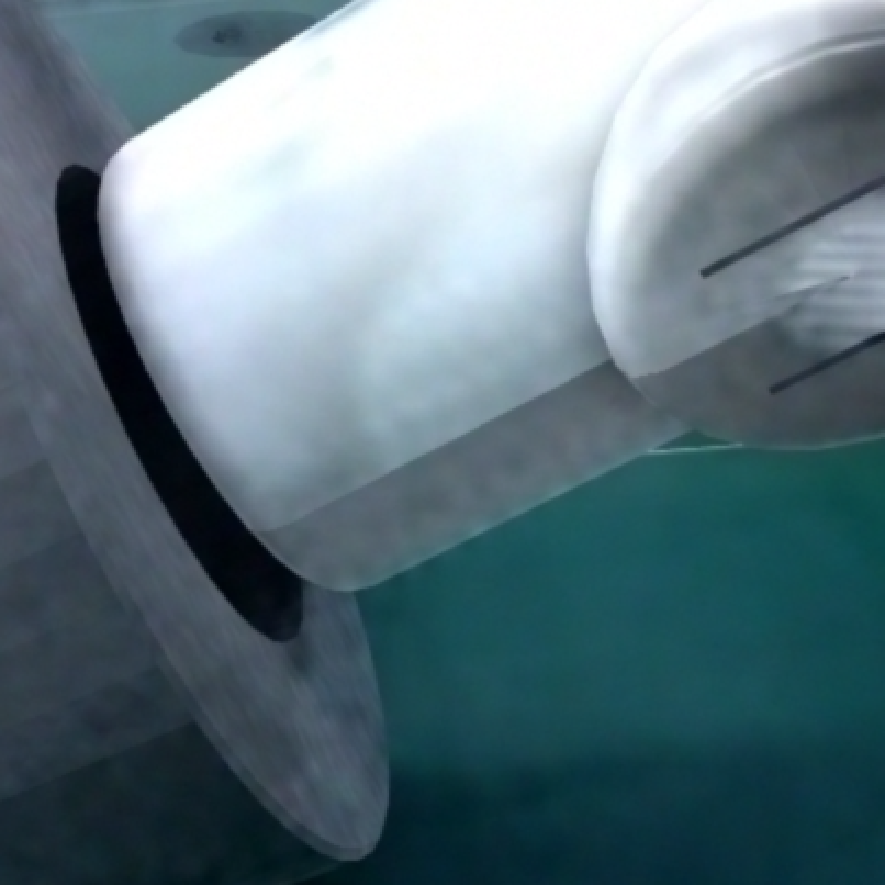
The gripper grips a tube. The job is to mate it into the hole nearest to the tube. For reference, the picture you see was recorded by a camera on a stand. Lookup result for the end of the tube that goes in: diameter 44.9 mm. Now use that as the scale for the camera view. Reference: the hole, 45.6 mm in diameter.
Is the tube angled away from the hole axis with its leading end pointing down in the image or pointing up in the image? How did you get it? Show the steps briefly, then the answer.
Leading end at [223, 379]
50 mm back along its center line: [751, 86]
If it were straight, that would be at [767, 123]
The difference has a component of 40.0 px up in the image
At about 12.33 px/mm, that's 40.0 / 12.33 = 3.2 mm
Its back end leans asin(3.2 / 50) = 4° that way, so its leading end points down in the image
=> down

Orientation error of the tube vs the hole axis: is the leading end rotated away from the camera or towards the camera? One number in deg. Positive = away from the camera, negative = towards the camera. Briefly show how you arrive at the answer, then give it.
If it were straight, the tube would be seen about 78° from end-on
It's seen about 74° from end-on
Its back end leans 78 - 74 = 4° towards the camera, so its leading end points away from the camera
=> 4

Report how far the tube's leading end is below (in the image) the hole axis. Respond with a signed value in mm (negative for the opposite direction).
-0.4

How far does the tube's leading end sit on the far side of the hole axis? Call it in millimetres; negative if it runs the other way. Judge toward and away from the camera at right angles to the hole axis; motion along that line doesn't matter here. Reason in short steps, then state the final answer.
Leading end at [223, 379], hole at [186, 401]
Gap along the axis ≈ 2.6 mm
Pushed straight in, it lands at [197, 391]
Its miss has a component of 14.4 px away from the camera
Scale that way ≈ 2.5 px/mm
Offset = 14.4 / 2.5 = 5.8 mm
=> 5.8
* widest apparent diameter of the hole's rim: 524 px
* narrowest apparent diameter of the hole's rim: 120 px
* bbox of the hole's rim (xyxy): [56, 166, 302, 641]
